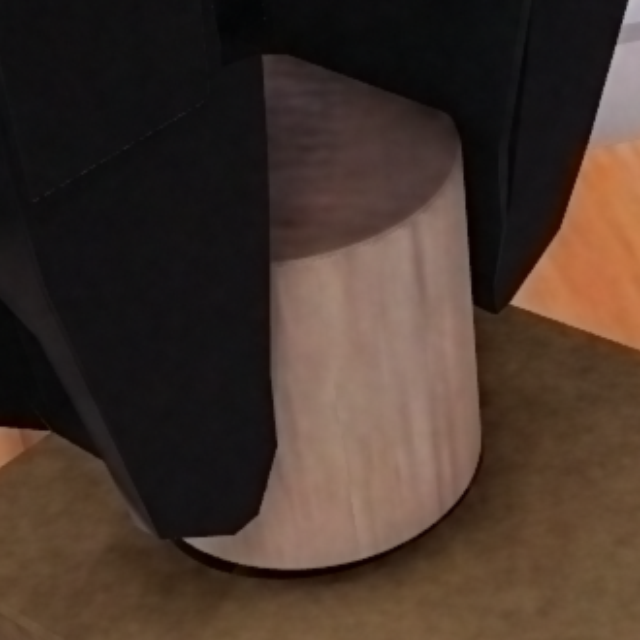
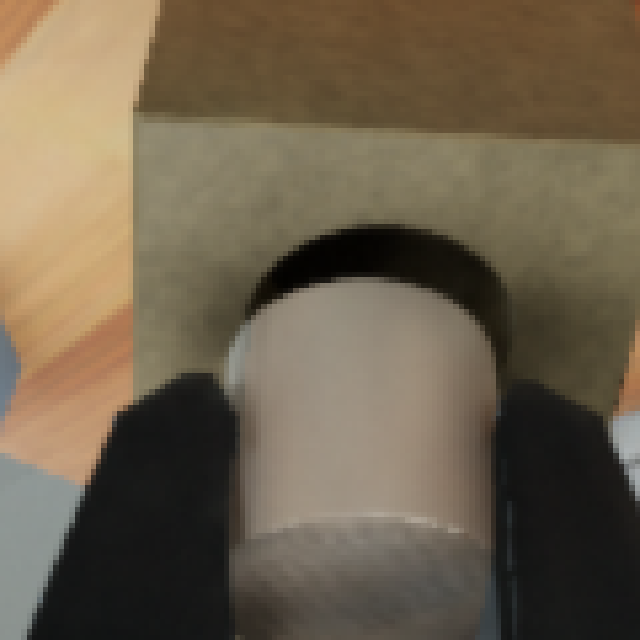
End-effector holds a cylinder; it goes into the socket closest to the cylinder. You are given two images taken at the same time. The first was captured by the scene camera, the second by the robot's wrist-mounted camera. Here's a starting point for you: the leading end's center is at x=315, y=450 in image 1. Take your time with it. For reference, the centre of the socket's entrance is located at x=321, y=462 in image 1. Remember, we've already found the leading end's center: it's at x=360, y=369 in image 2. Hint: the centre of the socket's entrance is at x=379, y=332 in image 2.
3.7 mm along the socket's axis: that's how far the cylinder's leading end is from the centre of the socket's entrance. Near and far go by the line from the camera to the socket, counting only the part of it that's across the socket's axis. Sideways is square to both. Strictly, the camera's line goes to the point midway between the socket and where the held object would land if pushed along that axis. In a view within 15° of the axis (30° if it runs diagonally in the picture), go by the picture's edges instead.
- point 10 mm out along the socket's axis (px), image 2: x=380, y=394
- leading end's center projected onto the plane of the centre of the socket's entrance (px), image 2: x=360, y=347
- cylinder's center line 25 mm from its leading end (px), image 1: x=273, y=207
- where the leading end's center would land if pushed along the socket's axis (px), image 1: x=324, y=482

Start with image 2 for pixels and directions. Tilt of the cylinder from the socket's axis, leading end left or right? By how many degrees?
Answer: left, 1°

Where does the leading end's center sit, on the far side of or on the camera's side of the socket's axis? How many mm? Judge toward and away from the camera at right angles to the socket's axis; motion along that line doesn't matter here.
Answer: far side, 2.0 mm

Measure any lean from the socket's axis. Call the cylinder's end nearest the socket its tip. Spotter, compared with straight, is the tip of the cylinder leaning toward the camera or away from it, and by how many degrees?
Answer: Toward the camera, 6°
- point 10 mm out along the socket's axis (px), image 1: x=295, y=373

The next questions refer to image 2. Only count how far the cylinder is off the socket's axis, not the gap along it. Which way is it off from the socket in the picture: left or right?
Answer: Left

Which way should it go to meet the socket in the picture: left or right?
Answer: Right
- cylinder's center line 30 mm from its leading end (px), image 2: x=361, y=601

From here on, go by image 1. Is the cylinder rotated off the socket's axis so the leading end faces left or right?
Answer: left

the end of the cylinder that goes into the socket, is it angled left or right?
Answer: left
